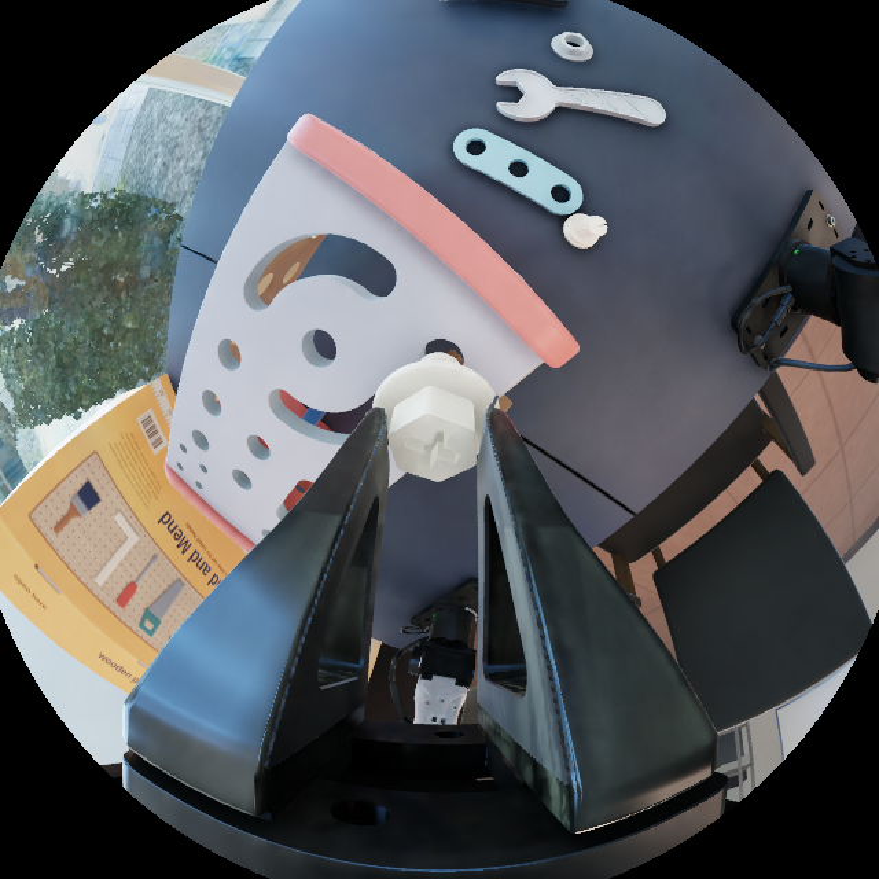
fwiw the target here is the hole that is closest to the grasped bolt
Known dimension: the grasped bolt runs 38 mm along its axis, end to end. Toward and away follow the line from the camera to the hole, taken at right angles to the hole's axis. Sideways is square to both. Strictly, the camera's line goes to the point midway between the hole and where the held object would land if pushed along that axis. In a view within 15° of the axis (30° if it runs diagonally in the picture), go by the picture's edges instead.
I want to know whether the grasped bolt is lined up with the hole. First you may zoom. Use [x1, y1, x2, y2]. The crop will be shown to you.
[360, 320, 540, 500]
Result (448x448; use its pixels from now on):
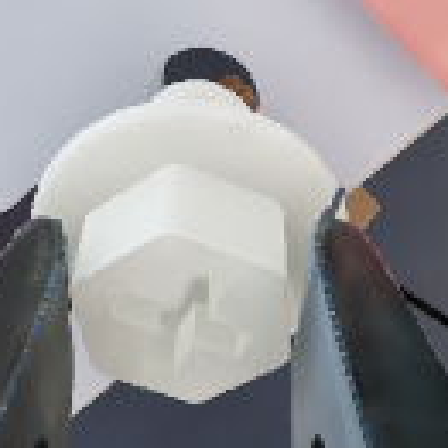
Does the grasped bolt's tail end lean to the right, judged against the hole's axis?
Yes
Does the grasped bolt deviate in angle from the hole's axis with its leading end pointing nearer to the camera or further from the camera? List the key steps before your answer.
Leading end at [195, 119]
30 mm back along its center line: [183, 270]
If it were straight, that would be at [137, 223]
The difference has a component of 23.2 px further from the camera
At about 8.71 px/mm, that's 23.2 / 8.71 = 2.7 mm
Its tail end leans asin(2.7 / 30) = 5° that way, so its leading end points nearer to the camera
Answer: Nearer
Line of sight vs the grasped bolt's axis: 30°
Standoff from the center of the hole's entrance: 6.3 mm
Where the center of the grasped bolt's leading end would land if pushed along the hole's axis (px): [204, 104]
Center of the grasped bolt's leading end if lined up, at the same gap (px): [194, 117]
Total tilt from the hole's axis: 13°
